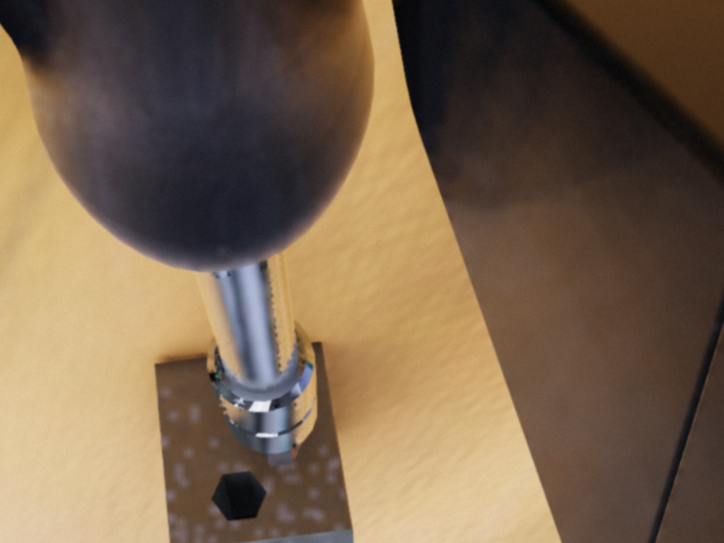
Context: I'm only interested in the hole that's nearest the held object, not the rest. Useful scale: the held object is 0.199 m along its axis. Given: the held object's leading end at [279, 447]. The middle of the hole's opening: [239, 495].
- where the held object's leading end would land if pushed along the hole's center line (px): [285, 488]
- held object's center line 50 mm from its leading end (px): [258, 350]
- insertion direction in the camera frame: [0.16, 0.54, 0.83]
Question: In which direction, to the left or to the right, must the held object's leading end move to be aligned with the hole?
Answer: left
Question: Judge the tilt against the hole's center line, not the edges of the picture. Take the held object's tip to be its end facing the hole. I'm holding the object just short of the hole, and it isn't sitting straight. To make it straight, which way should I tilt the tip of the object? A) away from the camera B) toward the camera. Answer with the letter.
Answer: B
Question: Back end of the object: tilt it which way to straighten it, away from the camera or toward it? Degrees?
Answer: Away from the camera, 11°
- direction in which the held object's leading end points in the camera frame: [0.15, 0.36, 0.92]
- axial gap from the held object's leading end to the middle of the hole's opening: 16 mm
